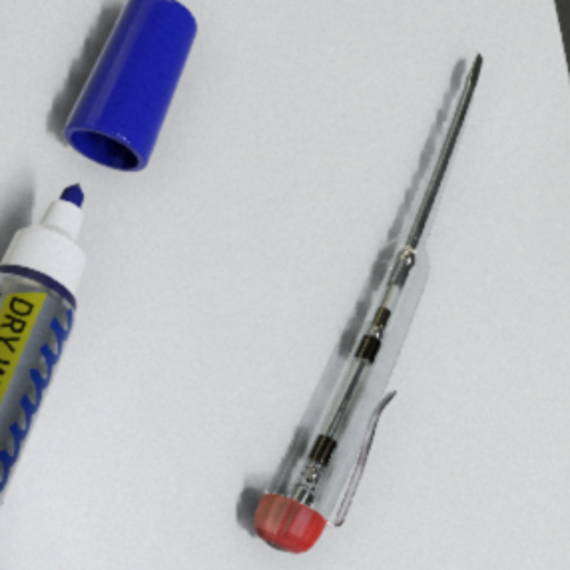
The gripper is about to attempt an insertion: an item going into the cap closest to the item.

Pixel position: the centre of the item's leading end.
[78, 182]
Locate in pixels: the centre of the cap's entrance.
[104, 150]
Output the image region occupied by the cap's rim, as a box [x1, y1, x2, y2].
[70, 130, 138, 168]
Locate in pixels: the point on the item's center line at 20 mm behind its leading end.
[42, 266]
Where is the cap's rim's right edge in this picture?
[138, 164]
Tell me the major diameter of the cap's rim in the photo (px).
73
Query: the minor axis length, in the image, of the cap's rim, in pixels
27
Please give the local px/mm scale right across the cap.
4.8
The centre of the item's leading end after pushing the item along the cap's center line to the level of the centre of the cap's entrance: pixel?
[102, 129]
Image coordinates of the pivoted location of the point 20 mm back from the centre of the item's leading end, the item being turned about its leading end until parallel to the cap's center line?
[38, 272]
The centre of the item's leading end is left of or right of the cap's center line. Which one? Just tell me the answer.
left
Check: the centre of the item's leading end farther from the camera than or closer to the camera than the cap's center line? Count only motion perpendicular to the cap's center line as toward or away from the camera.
closer
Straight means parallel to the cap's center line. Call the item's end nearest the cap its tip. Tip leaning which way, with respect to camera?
Away from the camera.
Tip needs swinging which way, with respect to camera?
Toward the camera.
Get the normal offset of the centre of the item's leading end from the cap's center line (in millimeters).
10.1
